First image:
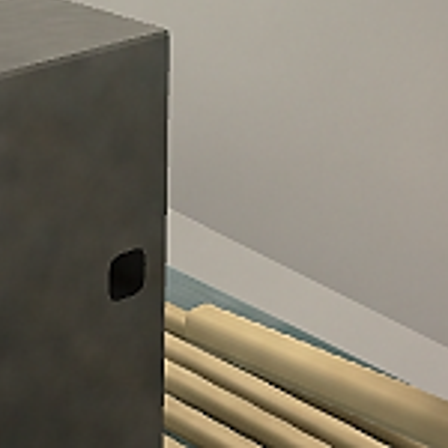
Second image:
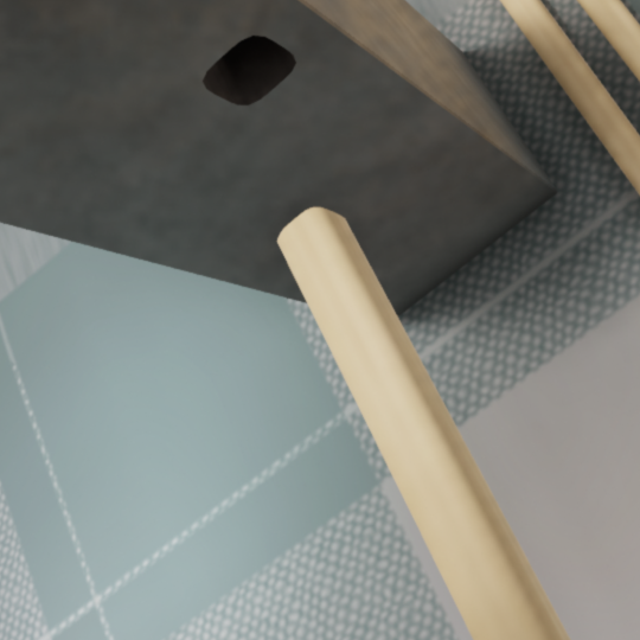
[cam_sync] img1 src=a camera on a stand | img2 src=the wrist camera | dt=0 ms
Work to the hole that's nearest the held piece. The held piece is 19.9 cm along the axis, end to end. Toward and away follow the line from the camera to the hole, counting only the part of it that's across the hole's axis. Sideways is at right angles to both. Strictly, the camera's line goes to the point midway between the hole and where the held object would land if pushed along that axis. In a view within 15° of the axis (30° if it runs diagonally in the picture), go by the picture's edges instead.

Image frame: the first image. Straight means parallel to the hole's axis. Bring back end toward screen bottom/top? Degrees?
Toward screen bottom, 3°

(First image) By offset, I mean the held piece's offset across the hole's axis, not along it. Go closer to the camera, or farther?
Farther.

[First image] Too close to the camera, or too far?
Too close.

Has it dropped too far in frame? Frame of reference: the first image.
Yes

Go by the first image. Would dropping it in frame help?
No
